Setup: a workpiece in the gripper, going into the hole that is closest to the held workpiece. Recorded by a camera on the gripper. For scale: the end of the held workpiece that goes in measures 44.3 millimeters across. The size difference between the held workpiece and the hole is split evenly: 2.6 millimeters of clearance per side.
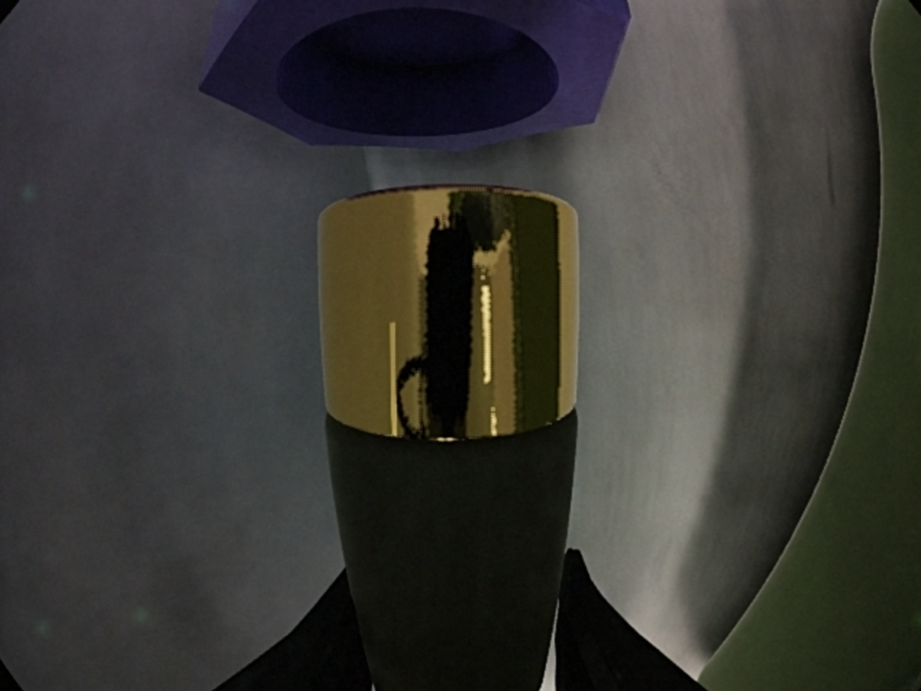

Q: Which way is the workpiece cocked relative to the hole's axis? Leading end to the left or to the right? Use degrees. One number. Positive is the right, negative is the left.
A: -1
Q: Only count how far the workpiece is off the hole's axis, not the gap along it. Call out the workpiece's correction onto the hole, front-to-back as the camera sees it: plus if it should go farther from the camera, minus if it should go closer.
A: -2.6 mm
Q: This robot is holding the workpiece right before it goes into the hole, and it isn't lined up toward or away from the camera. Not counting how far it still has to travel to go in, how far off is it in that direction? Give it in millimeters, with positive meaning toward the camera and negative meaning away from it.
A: -2.6 mm
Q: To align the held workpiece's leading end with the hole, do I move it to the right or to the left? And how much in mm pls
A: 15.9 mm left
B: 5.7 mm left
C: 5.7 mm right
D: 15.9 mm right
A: B
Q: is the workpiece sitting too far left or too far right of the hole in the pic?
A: too far right
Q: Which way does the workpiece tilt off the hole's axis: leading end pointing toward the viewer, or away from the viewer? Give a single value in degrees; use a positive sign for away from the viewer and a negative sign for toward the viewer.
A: 1
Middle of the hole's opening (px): (416, 90)
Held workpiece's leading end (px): (447, 213)
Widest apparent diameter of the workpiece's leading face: 258 px
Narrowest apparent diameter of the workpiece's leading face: 51 px
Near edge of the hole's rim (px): (411, 7)
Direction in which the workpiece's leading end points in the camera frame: [-0.01, -0.99, -0.15]
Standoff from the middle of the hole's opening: 22.8 mm
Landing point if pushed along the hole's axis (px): (448, 96)
